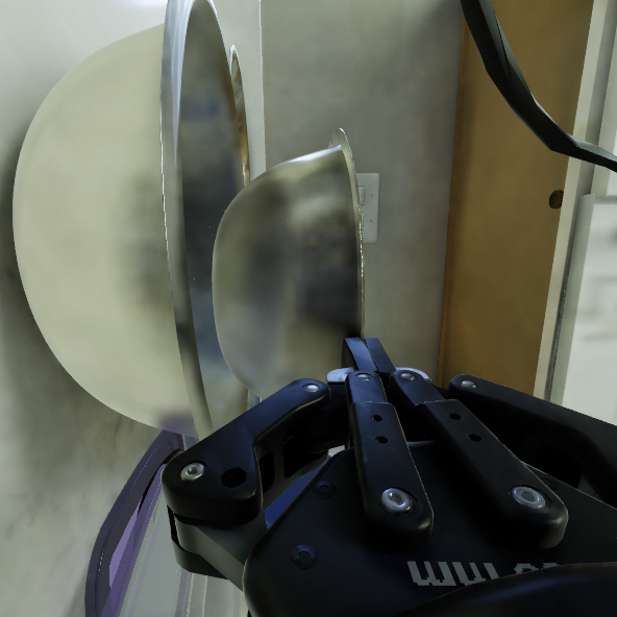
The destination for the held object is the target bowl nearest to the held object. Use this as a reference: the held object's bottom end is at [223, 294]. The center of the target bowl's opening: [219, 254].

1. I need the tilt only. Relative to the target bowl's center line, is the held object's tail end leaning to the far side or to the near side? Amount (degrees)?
near side, 1°
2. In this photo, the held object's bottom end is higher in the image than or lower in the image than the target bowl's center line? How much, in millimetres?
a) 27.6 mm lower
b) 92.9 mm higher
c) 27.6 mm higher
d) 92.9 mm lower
a
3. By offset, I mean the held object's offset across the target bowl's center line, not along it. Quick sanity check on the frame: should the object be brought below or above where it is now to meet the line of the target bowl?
Above
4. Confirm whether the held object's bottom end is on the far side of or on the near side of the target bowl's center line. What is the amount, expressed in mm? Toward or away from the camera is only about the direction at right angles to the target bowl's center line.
Unclear from this view: probably between 8.0 mm to the near side and 10.0 mm to the far side. A closer look or another angle would help.
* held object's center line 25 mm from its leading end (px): [260, 293]
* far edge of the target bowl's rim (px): [239, 260]
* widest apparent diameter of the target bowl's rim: 426 px
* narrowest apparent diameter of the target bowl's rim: 75 px
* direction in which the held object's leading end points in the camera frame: [-1.00, 0.03, -0.02]
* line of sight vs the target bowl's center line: 81°
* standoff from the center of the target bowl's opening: 2.4 mm
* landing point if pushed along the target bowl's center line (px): [220, 294]
